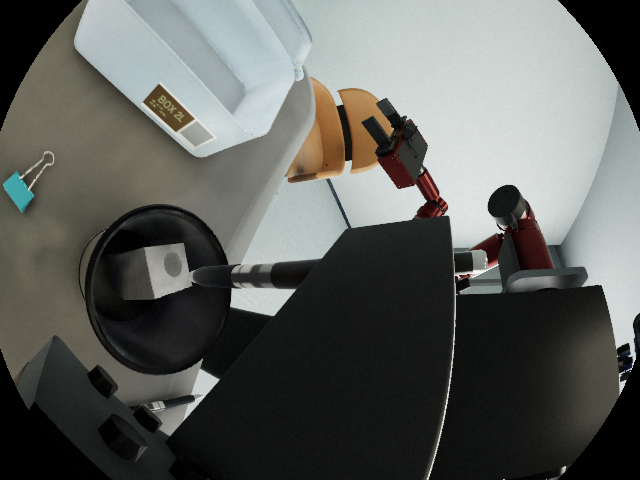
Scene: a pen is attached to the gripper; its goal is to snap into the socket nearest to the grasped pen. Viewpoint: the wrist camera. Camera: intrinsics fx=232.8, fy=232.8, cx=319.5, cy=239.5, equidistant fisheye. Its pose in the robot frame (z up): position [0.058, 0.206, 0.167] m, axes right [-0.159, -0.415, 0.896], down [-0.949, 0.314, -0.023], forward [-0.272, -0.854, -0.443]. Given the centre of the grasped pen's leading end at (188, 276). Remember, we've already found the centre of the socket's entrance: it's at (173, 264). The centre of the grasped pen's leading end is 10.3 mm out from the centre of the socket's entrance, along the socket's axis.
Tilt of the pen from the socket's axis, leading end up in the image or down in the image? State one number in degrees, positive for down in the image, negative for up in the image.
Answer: -2
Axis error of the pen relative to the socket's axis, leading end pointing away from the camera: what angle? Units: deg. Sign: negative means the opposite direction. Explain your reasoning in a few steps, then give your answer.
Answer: If it were straight, the pen would be seen about 45° from end-on
It's seen about 26° from end-on
Its tail end leans 45 - 26 = 19° toward the camera, so its leading end points away from the camera
=> 19
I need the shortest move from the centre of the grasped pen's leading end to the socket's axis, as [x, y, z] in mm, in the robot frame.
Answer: [8.7, -0.5, -0.7]
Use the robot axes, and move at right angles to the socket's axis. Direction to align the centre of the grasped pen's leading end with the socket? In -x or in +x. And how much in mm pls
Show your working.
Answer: Move down in the image ≈ -8.5 mm, along [-0.95, 0.27, 0.14]
Move away from the camera ≈ -2.0 mm, along [-0.30, -0.92, -0.26]
x: -8.5 × -0.95 + -2.0 × -0.3 = 8.7 mm
=> +x, 8.7 mm
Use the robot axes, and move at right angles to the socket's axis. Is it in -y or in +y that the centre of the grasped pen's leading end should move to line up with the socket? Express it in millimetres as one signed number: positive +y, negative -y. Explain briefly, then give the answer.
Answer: Move down in the image ≈ -8.5 mm, along [-0.95, 0.27, 0.14]
Move away from the camera ≈ -2.0 mm, along [-0.30, -0.92, -0.26]
y: -8.5 × 0.27 + -2.0 × -0.92 = -0.5 mm
=> -0.5
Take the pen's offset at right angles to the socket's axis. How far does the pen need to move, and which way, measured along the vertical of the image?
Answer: 8.5 mm toward the top
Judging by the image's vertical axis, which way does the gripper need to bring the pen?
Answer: Up
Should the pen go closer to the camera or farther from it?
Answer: Closer
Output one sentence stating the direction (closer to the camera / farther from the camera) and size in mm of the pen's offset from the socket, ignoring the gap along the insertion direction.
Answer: The pen is 2.0 mm farther from the camera.
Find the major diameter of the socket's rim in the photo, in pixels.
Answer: 25 px
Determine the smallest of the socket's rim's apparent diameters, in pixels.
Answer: 18 px
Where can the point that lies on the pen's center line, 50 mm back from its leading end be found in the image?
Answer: (236, 276)
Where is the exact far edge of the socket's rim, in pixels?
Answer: (181, 263)
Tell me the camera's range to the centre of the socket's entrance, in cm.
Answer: 15.5 cm
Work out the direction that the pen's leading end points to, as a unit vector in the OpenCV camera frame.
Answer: [-0.85, 0.12, 0.52]
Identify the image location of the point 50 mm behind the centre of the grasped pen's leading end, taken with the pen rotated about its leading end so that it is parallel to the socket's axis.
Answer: (258, 266)
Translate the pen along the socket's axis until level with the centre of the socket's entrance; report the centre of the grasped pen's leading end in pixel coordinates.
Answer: (177, 277)
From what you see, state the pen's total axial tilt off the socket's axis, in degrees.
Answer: 20°
